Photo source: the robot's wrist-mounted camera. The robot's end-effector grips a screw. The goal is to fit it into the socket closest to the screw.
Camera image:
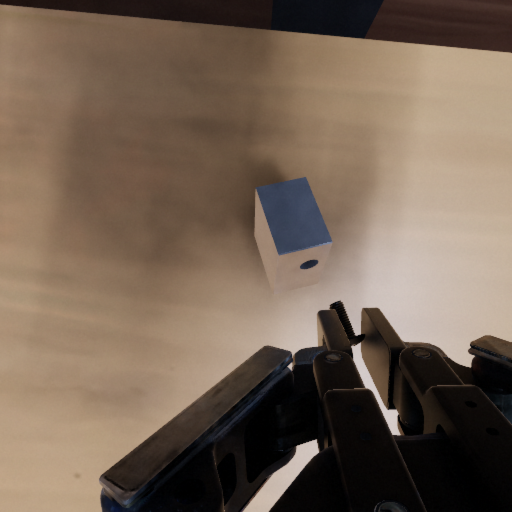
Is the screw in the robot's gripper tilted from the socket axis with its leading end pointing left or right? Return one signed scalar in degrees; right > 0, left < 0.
0.0

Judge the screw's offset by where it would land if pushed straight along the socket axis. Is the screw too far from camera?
No

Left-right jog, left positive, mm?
4.5 mm

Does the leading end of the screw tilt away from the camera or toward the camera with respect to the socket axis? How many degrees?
8.6° toward
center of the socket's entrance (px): (309, 264)
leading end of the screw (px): (335, 302)
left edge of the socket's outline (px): (300, 267)
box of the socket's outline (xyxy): [299, 259, 318, 269]
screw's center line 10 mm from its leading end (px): (343, 326)
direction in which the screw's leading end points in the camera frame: [-0.30, -0.90, 0.31]
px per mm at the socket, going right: 2.3
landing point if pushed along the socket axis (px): (318, 259)
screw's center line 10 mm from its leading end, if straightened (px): (343, 325)
